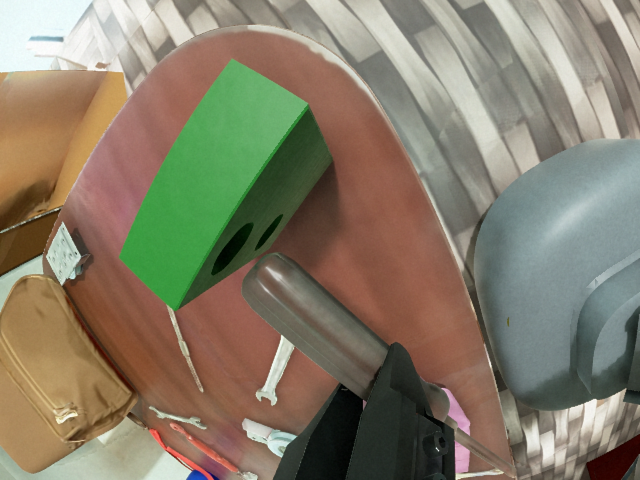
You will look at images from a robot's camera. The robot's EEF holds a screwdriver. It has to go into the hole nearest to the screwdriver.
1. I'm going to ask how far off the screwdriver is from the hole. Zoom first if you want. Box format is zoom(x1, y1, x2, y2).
zoom(90, 150, 420, 480)
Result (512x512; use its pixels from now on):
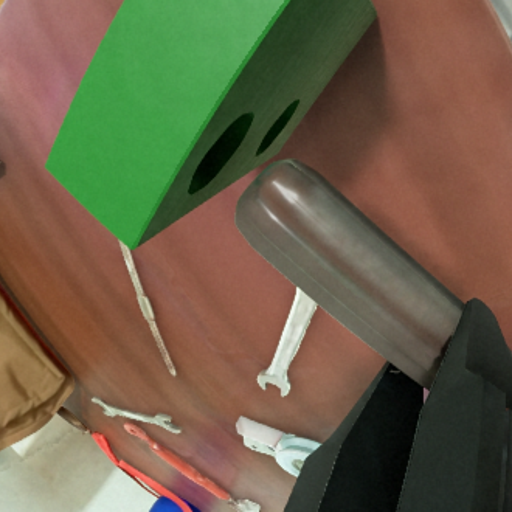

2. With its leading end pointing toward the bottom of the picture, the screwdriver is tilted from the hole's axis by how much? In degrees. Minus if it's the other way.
-6

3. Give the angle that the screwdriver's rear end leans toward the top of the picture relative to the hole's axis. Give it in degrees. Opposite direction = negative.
-6
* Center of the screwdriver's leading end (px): [255, 181]
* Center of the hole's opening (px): [221, 153]
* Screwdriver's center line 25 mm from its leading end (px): [346, 264]
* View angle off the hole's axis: 78°
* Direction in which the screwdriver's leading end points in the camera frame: [-0.74, -0.67, 0.03]
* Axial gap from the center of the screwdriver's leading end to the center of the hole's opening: 0.94 cm
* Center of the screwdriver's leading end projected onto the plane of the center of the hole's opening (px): [220, 154]
